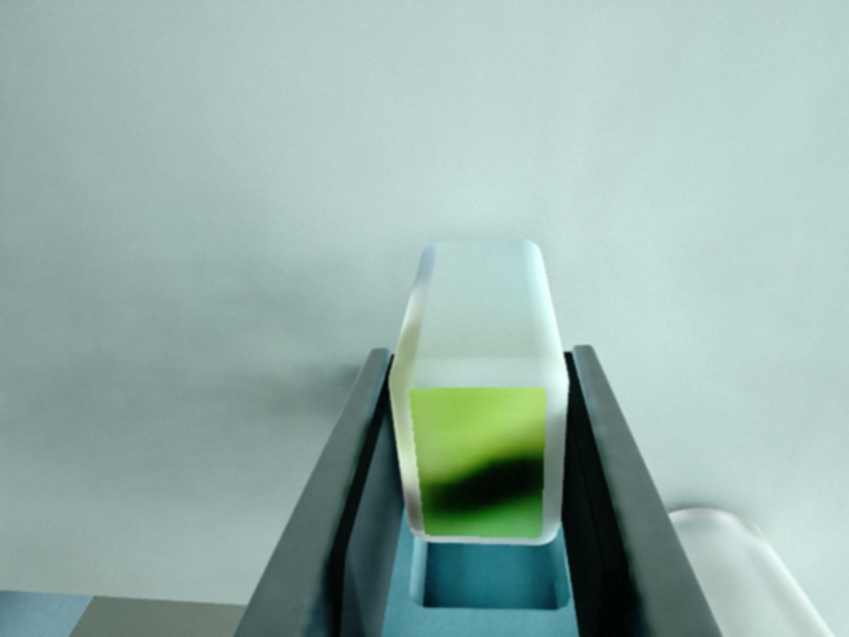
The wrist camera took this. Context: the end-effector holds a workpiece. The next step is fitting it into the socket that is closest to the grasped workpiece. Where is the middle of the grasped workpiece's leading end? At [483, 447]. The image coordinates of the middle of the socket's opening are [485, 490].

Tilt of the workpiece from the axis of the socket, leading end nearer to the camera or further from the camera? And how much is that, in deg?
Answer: 3° nearer
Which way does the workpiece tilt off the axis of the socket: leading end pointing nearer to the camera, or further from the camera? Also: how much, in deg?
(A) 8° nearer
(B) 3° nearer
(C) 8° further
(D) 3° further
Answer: B
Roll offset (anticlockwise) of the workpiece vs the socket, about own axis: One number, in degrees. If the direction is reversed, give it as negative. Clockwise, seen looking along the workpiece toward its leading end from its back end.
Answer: -1
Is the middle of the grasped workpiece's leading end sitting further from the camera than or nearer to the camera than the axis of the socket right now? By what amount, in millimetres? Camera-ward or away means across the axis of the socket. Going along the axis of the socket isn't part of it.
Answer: 1.9 mm nearer
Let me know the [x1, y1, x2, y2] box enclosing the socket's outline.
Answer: [408, 407, 572, 610]
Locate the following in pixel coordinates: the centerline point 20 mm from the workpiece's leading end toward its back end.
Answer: [481, 380]
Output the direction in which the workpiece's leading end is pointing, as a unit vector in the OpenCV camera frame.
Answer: [0.08, 0.87, 0.48]
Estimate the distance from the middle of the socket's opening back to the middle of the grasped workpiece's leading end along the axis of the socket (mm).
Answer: 17.6
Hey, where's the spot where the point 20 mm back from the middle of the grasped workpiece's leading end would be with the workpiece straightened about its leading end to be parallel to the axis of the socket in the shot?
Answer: [481, 383]
